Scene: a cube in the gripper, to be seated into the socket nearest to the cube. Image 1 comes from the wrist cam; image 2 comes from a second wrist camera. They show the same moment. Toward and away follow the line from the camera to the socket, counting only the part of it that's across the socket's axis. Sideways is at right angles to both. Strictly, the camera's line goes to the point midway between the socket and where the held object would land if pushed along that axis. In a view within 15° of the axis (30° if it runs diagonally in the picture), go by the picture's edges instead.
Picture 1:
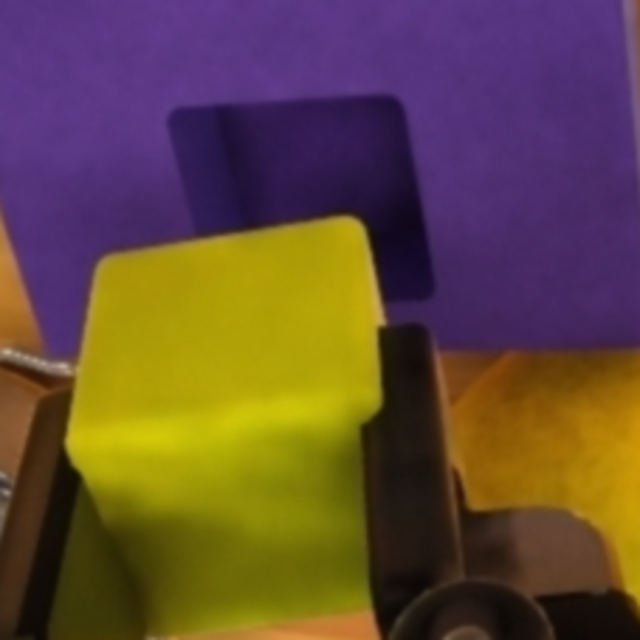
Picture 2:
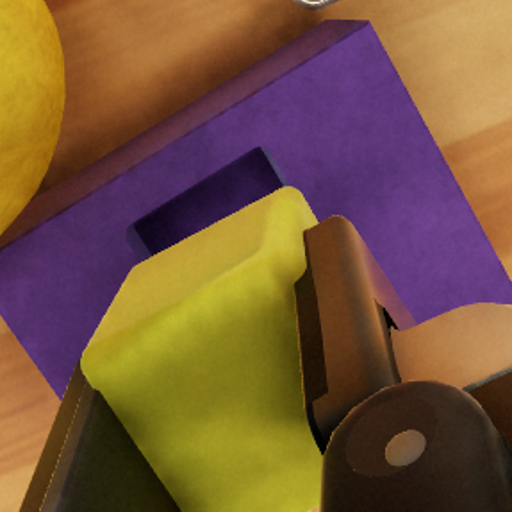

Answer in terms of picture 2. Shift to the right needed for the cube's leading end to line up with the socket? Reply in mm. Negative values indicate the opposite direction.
0.1

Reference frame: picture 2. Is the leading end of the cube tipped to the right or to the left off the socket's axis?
right

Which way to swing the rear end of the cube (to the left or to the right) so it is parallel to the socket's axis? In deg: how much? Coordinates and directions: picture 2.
13.2° right

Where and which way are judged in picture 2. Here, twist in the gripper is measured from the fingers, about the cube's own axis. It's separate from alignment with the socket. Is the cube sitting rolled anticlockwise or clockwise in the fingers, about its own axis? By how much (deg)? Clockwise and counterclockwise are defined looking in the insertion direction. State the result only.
2.2° clockwise

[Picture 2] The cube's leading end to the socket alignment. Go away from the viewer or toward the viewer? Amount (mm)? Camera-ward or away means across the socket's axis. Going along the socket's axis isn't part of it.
0.5 mm away

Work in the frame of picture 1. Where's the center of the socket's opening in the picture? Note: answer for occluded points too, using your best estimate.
(302, 205)

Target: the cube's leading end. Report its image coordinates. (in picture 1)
(254, 330)

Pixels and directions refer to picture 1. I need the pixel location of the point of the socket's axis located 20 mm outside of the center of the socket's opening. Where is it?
(264, 300)

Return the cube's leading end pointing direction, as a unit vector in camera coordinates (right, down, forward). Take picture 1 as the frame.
[-0.02, -0.52, 0.85]

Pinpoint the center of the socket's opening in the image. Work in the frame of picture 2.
(234, 254)

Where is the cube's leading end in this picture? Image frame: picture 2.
(257, 305)

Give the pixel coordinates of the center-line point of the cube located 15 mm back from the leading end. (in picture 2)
(250, 354)

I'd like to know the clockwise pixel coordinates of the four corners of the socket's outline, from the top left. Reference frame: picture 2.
(120, 230), (264, 141), (345, 277), (206, 363)

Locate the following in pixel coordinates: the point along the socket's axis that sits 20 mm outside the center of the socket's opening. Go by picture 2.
(253, 295)

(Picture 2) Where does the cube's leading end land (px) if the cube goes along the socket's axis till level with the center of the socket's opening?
(233, 252)

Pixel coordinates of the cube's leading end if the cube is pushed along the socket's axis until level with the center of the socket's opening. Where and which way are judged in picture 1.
(303, 209)
